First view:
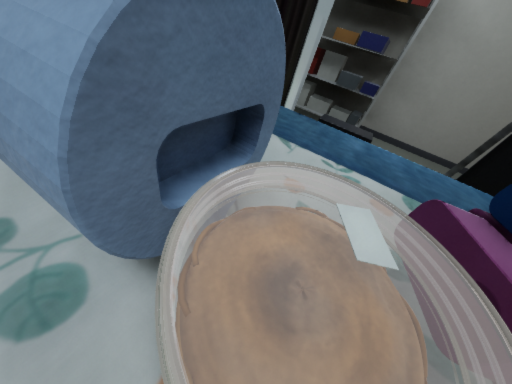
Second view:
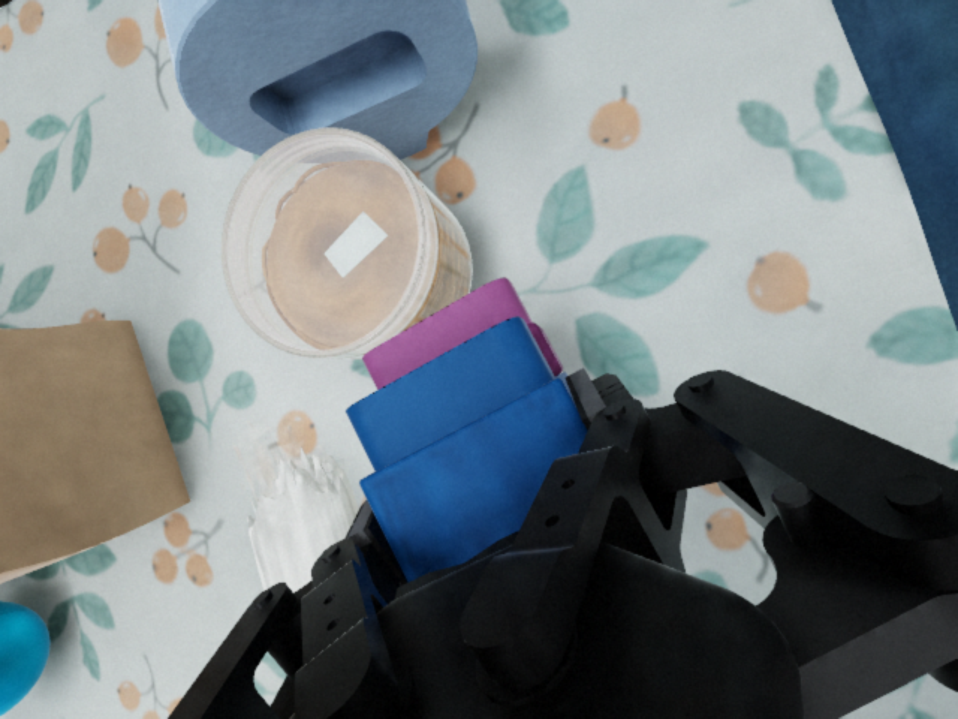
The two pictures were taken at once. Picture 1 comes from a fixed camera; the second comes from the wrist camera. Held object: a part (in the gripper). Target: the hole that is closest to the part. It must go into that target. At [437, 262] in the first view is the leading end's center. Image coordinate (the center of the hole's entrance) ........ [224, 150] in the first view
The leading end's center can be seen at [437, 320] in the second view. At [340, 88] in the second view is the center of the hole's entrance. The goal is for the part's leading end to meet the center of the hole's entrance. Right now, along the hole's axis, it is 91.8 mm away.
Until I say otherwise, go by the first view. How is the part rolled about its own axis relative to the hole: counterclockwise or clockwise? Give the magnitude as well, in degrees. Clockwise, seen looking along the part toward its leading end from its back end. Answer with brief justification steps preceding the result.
Across its leading end, its midline runs from [408, 279] to [475, 240]
Matched to the hole, that would run from [407, 277] to [477, 242]
So it's rolled about 3° clockwise
=> 3° clockwise

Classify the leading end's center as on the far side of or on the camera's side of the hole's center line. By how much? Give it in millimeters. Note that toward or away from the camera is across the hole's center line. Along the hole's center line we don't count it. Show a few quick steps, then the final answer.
The first view: leading end at [437, 262], hole at [224, 150]
The second view: leading end at [437, 320], hole at [340, 88]
Let g be the gap along the axis, d the offset away from the first view's camera, and s the offset downward in the first view
s ≈ -2.0 mm
In the first view it looks 86.6 mm out along the axis: 0.88 g + 0.48 d + 0.01 s = 86.6
In the second view it looks 13.0 mm across the axis (right is positive): 0.97 d - 0.22 s = 13.0
Solving: g = 91.4 mm, d = 12.9 mm
=> 12.9 mm to the far side

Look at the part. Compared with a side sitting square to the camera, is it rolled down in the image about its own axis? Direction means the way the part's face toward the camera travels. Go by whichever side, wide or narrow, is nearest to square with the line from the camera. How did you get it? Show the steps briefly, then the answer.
Across its leading end, its midline runs from [408, 279] to [475, 240]
Square to the camera, that would run from [421, 295] to [454, 228]
So it's rolled about 35° down in the image
=> Yes

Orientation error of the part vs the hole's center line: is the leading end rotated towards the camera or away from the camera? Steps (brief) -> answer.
If it were straight, the part would be seen about 121° from end-on
It's seen about 132° from end-on
Its back end leans 132 - 121 = 11° away from the camera, so its leading end points towards the camera
=> Towards

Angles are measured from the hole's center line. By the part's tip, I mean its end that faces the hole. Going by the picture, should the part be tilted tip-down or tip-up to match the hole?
tip-up

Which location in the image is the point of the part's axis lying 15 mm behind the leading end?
[478, 279]

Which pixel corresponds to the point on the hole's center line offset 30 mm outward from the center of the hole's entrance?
[285, 184]

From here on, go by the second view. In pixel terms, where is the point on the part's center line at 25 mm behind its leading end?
[469, 381]

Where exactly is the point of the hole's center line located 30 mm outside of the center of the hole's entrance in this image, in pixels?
[359, 165]

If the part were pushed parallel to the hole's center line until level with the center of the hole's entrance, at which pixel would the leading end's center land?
[375, 84]

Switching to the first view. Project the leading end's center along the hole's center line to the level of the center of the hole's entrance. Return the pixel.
[237, 153]
